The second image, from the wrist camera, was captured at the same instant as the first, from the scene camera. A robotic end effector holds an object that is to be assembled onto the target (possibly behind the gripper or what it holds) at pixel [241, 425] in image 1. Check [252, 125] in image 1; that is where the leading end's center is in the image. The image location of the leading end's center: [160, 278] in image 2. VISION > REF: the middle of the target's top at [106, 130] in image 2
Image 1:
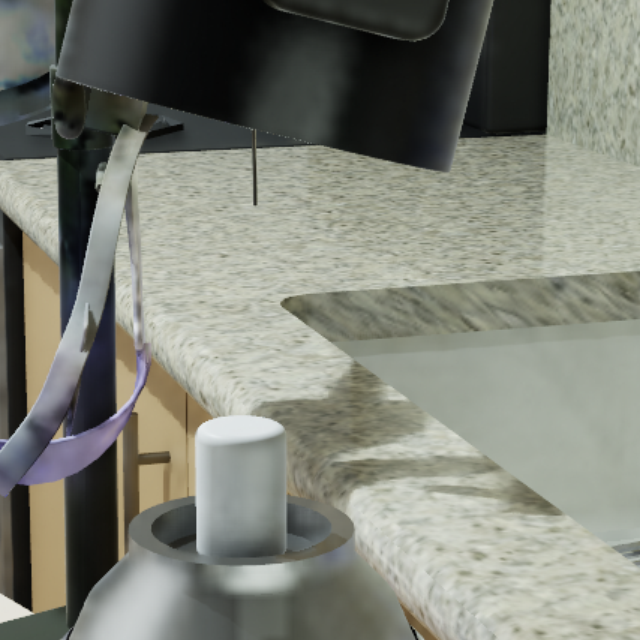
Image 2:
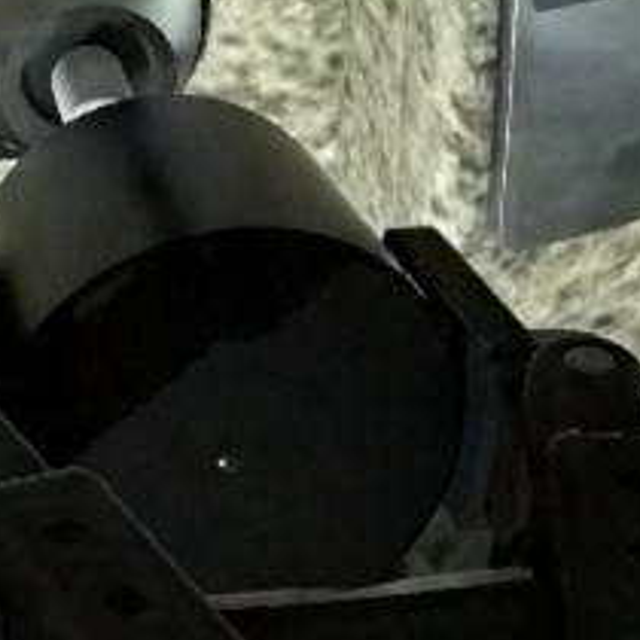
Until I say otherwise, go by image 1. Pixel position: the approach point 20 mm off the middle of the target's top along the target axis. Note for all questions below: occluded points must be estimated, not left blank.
[241, 276]
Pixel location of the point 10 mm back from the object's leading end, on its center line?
[271, 47]
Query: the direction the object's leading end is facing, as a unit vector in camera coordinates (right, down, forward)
[-0.24, 0.96, 0.12]
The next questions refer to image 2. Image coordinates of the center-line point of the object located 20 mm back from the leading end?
[187, 344]
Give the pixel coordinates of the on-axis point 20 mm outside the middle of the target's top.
[133, 203]
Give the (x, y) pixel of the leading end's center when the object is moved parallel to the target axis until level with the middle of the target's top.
[103, 122]
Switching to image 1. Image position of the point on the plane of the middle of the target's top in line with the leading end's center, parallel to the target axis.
[252, 423]
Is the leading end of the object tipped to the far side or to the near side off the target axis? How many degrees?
7° to the near side
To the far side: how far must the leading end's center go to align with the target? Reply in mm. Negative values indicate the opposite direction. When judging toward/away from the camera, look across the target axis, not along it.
-1
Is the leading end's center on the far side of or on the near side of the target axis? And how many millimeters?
1 mm to the far side
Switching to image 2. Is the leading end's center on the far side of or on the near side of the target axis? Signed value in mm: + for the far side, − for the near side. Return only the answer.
-2
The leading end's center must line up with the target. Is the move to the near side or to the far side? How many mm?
2 mm to the far side
